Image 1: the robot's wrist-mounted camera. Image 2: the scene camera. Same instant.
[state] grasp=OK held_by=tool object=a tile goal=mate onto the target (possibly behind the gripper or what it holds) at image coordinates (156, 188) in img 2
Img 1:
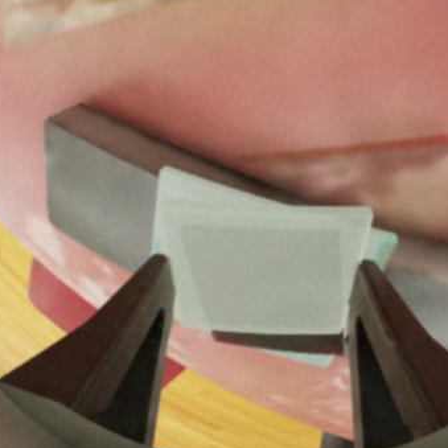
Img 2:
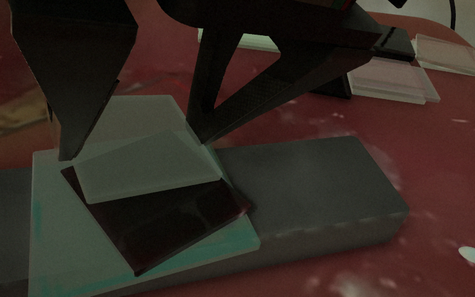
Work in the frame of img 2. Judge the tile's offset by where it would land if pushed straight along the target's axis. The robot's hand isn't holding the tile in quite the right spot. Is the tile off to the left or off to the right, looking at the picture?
It's off to the left.

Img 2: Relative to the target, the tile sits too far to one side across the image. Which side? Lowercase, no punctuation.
left

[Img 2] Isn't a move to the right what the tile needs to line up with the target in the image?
Yes

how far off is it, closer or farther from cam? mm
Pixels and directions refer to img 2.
farther, 18 mm

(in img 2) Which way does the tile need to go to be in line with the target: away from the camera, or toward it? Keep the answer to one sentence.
It needs to go toward the camera.

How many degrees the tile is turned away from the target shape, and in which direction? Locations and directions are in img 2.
10° clockwise

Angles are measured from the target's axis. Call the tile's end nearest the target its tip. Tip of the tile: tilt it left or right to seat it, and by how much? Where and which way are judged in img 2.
Right by 13°

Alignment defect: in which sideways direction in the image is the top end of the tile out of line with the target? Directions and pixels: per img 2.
Right

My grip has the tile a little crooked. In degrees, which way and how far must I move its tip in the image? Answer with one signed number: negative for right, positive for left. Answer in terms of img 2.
-13°
